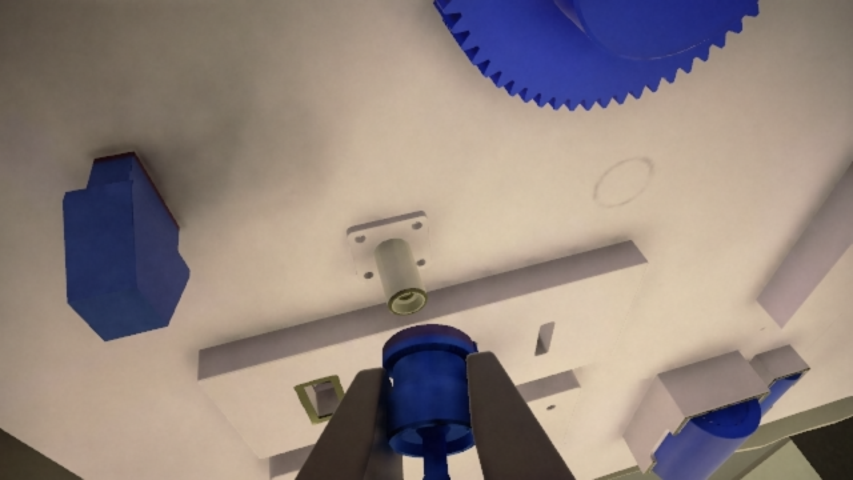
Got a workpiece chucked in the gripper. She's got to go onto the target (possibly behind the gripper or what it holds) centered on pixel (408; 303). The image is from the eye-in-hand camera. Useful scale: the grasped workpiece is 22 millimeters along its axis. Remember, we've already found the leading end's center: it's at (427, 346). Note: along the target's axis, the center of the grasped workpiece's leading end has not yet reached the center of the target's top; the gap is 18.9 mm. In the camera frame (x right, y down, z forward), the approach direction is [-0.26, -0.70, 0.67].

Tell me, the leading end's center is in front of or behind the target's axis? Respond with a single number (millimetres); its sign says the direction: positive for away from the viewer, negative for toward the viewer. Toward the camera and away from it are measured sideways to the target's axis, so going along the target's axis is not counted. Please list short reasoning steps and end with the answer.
Leading end at (427, 346), target at (408, 303)
Gap along the axis ≈ 18.9 mm
Pushed straight on, it lands at (400, 261)
Its miss has a component of 42.6 px toward the viewer
Scale that way ≈ 3.17 px/mm
Offset = 42.6 / 3.17 = 13.4 mm
Answer: -13.4
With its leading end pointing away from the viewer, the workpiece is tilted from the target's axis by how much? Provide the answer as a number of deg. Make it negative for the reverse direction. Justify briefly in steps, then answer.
If it were straight, the workpiece would be seen about 59° from end-on
It's seen about 60° from end-on
Its back end leans 60 - 59 = 1° away from the viewer, so its leading end points toward the viewer
Answer: -1
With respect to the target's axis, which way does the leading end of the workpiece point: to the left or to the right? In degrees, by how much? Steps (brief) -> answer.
Leading end at (427, 346)
10 mm back along its center line: (431, 406)
If it were straight, that would be at (445, 403)
The difference has a component of 14.3 px to the left
At about 6.79 px/mm, that's 14.3 / 6.79 = 2.1 mm
Its back end leans asin(2.1 / 10) = 12° that way, so its leading end points to the right
Answer: right, 12°
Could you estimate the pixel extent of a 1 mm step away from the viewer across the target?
2.9
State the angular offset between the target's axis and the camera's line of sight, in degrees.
54°
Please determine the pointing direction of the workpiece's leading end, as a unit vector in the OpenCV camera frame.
[-0.06, -0.75, 0.66]
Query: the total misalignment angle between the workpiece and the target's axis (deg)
12°
